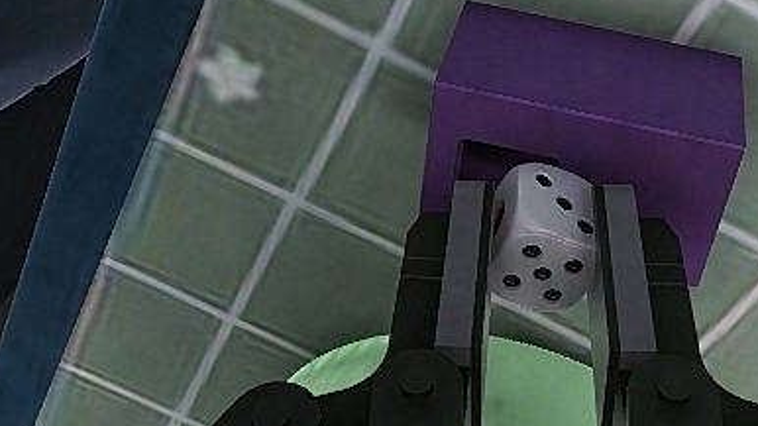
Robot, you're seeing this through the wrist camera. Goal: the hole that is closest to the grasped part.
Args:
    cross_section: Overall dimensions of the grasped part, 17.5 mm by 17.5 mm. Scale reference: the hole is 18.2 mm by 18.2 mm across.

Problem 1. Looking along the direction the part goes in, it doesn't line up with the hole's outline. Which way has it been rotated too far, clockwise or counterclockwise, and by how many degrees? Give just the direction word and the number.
clockwise 17
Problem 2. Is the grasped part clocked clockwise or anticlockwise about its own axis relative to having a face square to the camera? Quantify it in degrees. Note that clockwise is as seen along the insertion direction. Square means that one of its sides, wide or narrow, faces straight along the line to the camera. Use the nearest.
clockwise, 27 degrees
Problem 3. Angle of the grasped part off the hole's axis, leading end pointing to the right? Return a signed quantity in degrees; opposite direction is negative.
-8
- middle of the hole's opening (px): (502, 186)
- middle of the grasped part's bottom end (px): (541, 201)
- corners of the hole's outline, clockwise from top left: (458, 137), (559, 159), (543, 233), (447, 212)
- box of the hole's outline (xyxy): [447, 137, 559, 233]
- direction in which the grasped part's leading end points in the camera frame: [0.01, -0.54, 0.84]
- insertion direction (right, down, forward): [0.15, -0.52, 0.84]
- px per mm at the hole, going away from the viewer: 4.2
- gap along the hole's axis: 2 mm
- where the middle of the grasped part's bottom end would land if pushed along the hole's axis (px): (543, 192)
